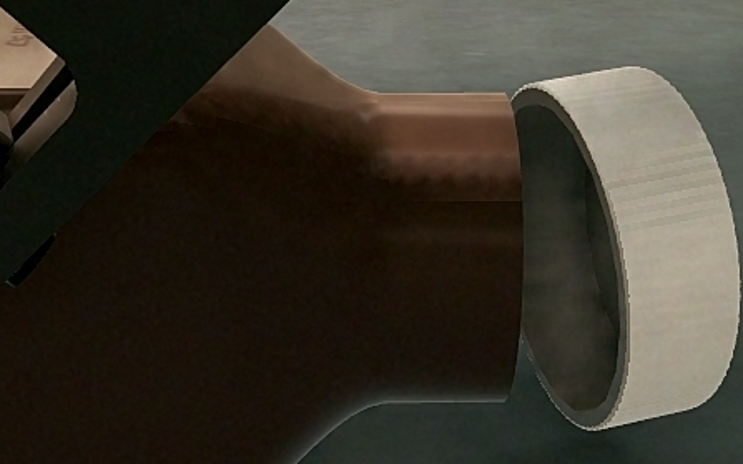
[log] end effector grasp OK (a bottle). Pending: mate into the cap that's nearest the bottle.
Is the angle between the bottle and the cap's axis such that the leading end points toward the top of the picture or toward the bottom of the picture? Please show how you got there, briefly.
Leading end at (501, 248)
30 mm back along its center line: (235, 250)
If it were straight, that would be at (242, 299)
The difference has a component of 50.2 px toward the top of the picture
At about 9.07 px/mm, that's 50.2 / 9.07 = 5.5 mm
Its back end leans asin(5.5 / 30) = 11° that way, so its leading end points toward the bottom of the picture
Final answer: Down

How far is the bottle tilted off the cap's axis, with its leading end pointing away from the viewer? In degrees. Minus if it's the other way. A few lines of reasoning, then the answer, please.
If it were straight, the bottle would be seen about 72° from end-on
It's seen about 83° from end-on
Its back end leans 83 - 72 = 11° away from the viewer, so its leading end points toward the viewer
Final answer: -11

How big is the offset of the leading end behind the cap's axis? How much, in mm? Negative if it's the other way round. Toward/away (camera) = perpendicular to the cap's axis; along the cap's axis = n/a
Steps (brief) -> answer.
Leading end at (501, 248), cap at (554, 259)
Gap along the axis ≈ 6.6 mm
Pushed straight in, it lands at (555, 237)
Its miss has a component of 5.5 px toward the viewer
Scale that way ≈ 2.97 px/mm
Offset = 5.5 / 2.97 = 1.9 mm
Final answer: -1.9

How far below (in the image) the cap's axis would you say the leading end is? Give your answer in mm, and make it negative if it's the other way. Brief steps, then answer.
Leading end at (501, 248), cap at (554, 259)
Gap along the axis ≈ 6.6 mm
Pushed straight in, it lands at (555, 237)
Its miss has a component of 21.3 px toward the top of the picture
Scale that way ≈ 8.73 px/mm
Offset = 21.3 / 8.73 = 2.4 mm
Final answer: -2.4
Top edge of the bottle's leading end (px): (500, 94)
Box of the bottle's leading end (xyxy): [483, 93, 523, 401]
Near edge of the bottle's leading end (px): (523, 237)
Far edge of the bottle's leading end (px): (483, 257)
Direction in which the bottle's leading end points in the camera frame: [1.00, -0.01, 0.04]
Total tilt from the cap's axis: 15°
